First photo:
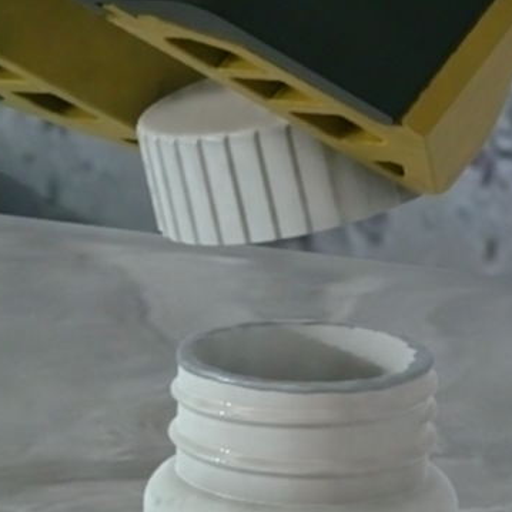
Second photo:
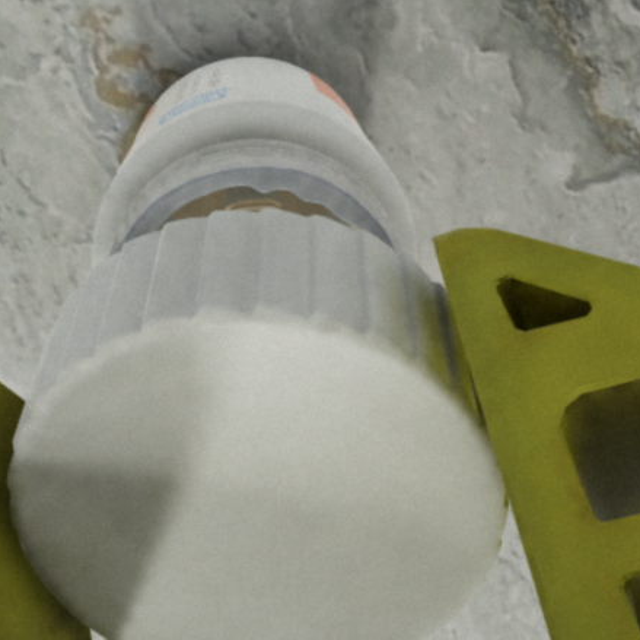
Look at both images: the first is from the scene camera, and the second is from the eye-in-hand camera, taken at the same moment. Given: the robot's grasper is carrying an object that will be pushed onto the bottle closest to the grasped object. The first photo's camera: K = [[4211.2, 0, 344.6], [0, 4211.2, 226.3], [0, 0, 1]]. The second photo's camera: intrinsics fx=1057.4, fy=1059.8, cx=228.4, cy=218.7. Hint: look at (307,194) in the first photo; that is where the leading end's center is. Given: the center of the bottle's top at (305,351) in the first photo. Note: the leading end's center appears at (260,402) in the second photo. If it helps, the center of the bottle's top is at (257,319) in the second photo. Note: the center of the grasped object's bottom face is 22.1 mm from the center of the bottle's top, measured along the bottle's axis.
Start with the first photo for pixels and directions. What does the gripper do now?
Swing the object's tail end 14 degrees right, pivoting on its leading end. Then slide it straight on.
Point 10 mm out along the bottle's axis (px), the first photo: (307,280)
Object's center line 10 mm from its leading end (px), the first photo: (291,124)
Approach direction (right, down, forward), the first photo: [-0.03, 0.97, 0.23]
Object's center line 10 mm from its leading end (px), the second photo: (256,476)
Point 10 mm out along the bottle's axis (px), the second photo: (259,352)
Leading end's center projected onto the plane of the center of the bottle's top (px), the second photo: (256,320)
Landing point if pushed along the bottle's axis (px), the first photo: (303,351)
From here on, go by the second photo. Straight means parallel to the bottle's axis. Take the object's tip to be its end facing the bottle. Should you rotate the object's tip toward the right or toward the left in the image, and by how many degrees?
Toward the left, 4°
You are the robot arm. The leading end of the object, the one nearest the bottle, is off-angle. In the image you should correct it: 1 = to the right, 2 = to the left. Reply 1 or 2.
2
